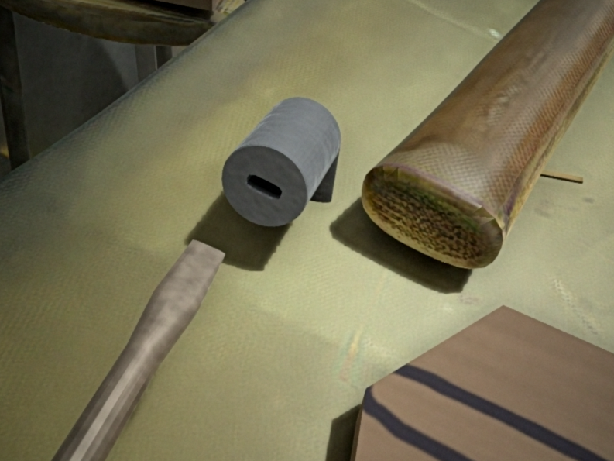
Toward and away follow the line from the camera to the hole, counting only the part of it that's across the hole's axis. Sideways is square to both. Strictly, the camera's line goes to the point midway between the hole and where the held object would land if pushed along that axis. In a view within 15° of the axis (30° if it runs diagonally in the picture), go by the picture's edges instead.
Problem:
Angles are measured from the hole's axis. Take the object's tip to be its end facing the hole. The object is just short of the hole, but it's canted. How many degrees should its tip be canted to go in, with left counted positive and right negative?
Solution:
-3.6°
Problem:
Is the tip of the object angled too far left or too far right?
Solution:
Too far left
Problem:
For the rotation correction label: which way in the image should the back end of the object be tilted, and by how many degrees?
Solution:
Left, 3.6°
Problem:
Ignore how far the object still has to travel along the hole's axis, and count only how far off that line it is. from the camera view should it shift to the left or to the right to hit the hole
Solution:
to the right
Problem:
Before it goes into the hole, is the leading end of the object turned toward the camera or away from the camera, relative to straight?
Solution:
away
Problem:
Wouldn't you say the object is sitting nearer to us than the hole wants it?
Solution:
Yes
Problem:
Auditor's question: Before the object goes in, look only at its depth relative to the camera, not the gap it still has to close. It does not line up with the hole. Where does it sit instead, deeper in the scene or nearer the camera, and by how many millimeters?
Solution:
Nearer the camera, 2.2 mm
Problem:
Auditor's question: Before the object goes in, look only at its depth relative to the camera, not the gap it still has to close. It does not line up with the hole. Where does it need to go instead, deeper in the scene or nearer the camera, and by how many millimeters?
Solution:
Deeper in the scene, 2.2 mm
